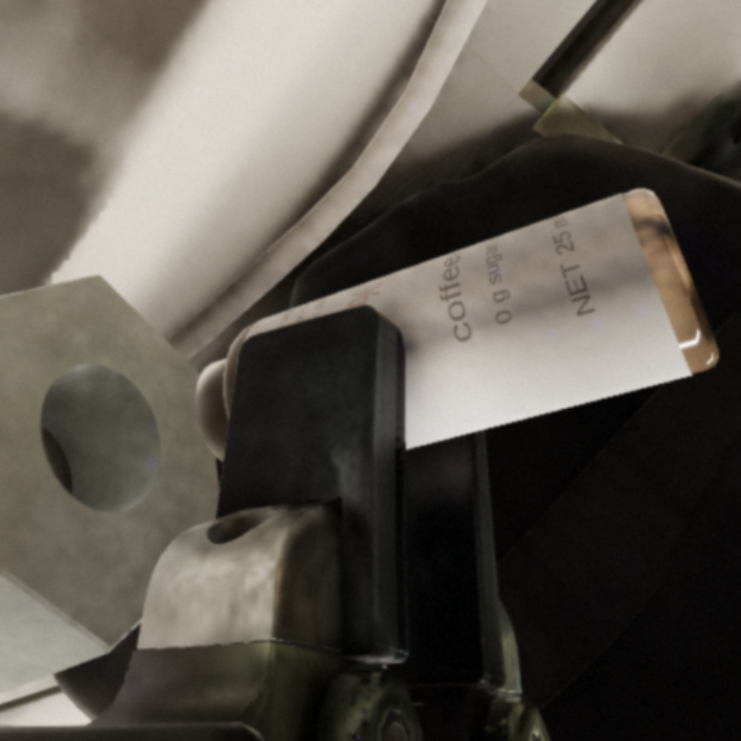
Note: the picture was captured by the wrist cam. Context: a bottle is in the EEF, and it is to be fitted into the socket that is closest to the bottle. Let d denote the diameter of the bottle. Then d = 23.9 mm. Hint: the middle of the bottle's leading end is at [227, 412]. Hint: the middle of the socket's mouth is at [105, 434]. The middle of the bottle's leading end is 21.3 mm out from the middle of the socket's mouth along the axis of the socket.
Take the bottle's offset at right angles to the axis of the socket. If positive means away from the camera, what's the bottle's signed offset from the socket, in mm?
+2.8 mm
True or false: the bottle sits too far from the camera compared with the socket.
True
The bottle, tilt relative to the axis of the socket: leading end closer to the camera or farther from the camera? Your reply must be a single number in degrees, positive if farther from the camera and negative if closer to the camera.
-1
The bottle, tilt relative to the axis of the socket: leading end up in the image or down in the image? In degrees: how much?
8° up
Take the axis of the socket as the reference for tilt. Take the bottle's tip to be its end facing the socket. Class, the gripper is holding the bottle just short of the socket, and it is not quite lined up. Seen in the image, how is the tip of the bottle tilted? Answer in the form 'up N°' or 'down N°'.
up 8°
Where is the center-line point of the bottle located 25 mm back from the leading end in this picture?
[368, 369]
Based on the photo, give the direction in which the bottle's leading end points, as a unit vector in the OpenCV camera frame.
[-0.88, 0.34, 0.33]
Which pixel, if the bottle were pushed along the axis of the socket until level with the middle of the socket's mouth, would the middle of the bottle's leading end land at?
[130, 460]
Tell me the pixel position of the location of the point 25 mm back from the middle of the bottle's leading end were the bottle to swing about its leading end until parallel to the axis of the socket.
[358, 348]
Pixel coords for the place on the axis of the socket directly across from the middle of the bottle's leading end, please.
[202, 384]
